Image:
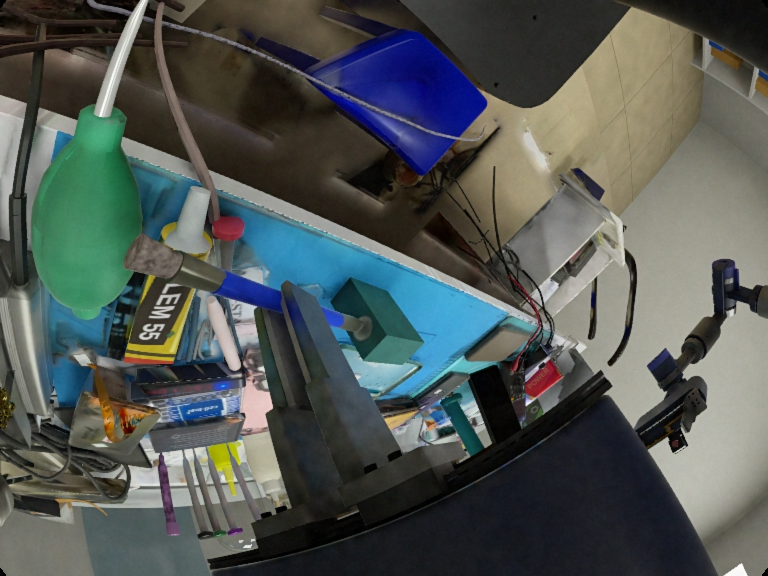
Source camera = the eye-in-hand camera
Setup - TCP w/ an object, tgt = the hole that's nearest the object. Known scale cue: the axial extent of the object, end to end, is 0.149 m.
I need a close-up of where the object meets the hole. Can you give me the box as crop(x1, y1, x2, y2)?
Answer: crop(280, 270, 380, 370)
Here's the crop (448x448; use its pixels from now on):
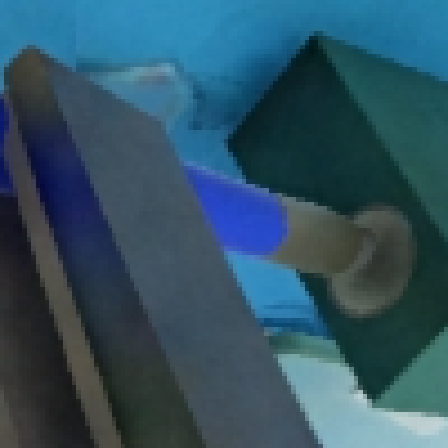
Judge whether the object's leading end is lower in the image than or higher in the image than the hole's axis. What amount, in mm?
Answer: 0.8 mm higher
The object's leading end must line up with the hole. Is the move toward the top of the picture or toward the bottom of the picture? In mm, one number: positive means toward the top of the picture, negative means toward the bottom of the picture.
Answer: -0.8
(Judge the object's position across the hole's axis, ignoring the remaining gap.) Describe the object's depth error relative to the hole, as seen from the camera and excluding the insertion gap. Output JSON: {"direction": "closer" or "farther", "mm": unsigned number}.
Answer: {"direction": "farther", "mm": 2.1}
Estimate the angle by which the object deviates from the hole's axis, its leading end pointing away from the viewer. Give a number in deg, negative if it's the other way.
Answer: +18
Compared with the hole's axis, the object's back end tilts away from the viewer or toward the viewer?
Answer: toward
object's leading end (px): (351, 251)
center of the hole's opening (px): (368, 260)
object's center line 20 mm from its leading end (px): (284, 231)
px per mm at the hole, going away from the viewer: 5.2
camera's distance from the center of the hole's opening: 20.7 cm
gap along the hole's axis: 1.8 mm
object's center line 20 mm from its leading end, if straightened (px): (247, 227)
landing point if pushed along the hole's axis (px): (359, 253)
